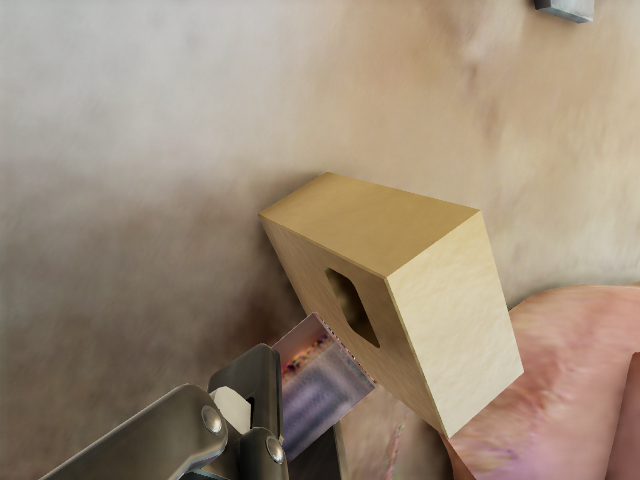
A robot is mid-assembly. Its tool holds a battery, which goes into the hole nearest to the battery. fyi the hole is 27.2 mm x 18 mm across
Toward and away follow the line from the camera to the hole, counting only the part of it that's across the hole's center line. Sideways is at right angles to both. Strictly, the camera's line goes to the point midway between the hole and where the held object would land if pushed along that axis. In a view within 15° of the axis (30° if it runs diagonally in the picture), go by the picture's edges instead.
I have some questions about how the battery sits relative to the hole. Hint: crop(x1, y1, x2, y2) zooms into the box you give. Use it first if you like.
crop(260, 200, 480, 420)
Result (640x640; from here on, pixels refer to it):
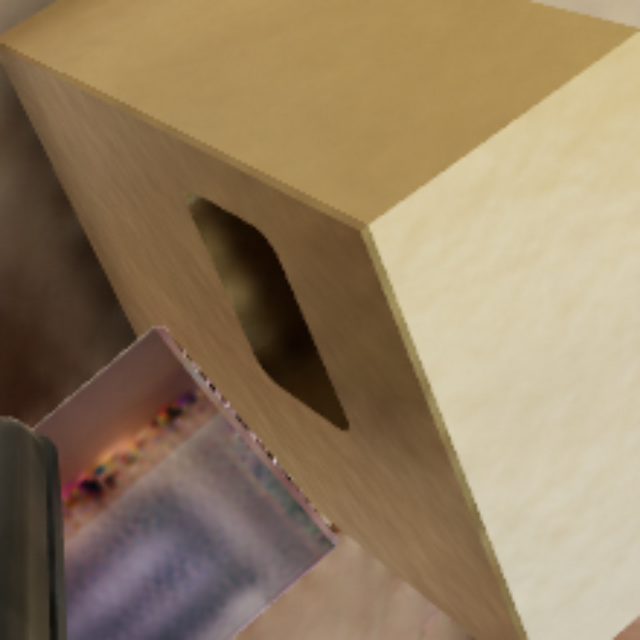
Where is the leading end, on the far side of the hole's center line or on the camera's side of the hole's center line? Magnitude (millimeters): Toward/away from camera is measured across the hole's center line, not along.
Camera's side, 0.9 mm
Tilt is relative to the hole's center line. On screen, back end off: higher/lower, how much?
Lower, 4°
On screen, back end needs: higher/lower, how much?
Higher, 4°
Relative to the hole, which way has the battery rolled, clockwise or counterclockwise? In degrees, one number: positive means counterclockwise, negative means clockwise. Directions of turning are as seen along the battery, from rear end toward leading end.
3
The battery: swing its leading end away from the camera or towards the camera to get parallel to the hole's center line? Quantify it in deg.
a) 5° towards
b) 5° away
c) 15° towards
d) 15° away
d
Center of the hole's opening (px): [265, 310]
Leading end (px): [249, 431]
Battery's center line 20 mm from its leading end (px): [97, 561]
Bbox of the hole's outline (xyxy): [176, 182, 356, 441]
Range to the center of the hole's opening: 15.9 cm
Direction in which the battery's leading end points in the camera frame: [0.77, -0.64, 0.08]
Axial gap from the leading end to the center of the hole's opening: 9.1 mm
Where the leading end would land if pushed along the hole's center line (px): [319, 379]
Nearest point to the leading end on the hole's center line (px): [196, 360]
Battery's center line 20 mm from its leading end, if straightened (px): [89, 551]
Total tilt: 15°
